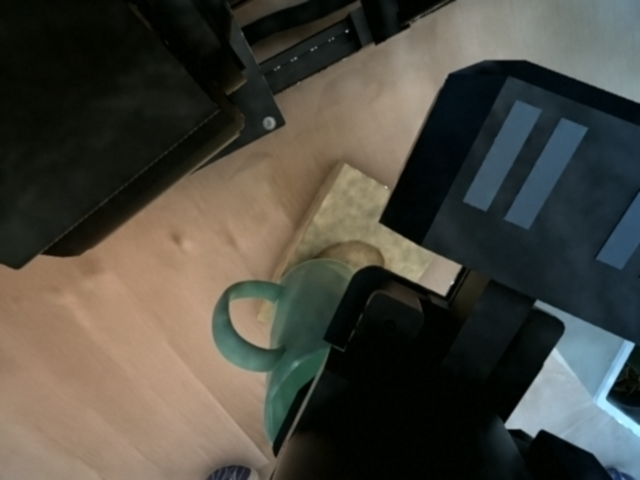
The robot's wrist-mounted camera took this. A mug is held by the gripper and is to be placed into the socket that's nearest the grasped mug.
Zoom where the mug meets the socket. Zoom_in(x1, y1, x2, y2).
zoom_in(160, 150, 430, 420)
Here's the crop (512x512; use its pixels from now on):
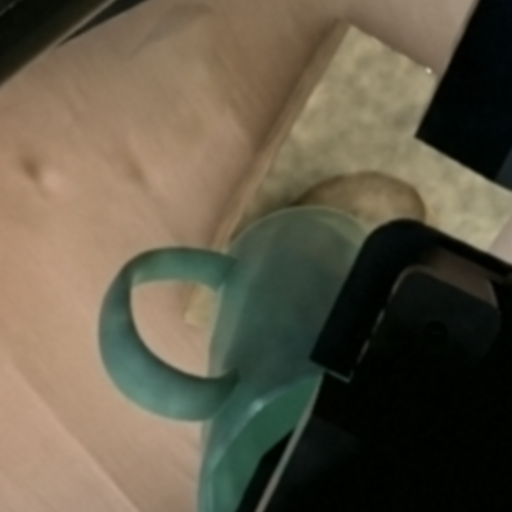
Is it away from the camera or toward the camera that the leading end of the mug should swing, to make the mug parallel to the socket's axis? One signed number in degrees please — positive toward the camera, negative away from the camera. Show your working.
Leading end at (302,283)
50 mm back along its center line: (327,364)
If it were straight, that would be at (325,363)
The difference has a component of 2.0 px away from the camera
At about 2.49 px/mm, that's 2.0 / 2.49 = 0.8 mm
Its tail end leans asin(0.8 / 50) = 1° that way, so its leading end points toward the camera
Answer: -1
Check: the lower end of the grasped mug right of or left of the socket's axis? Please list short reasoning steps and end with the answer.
Leading end at (302,283), socket at (356,252)
Gap along the axis ≈ 9.7 mm
Pushed straight in, it lands at (299,271)
Its miss has a component of 59.5 px left
Scale that way ≈ 2.42 px/mm
Offset = 59.5 / 2.42 = 24.6 mm
Answer: left
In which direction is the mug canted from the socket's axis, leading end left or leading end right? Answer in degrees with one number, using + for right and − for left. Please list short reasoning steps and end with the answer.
Leading end at (302,283)
50 mm back along its center line: (327,364)
If it were straight, that would be at (325,363)
The difference has a component of 1.9 px right
At about 3.08 px/mm, that's 1.9 / 3.08 = 0.6 mm
Its tail end leans asin(0.6 / 50) = 1° that way, so its leading end points left
Answer: -1
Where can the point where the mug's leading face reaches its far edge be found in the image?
(328,347)
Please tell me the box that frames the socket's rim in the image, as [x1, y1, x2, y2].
[268, 171, 439, 327]
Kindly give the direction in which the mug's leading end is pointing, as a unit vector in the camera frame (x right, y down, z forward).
[-0.16, -0.36, 0.92]
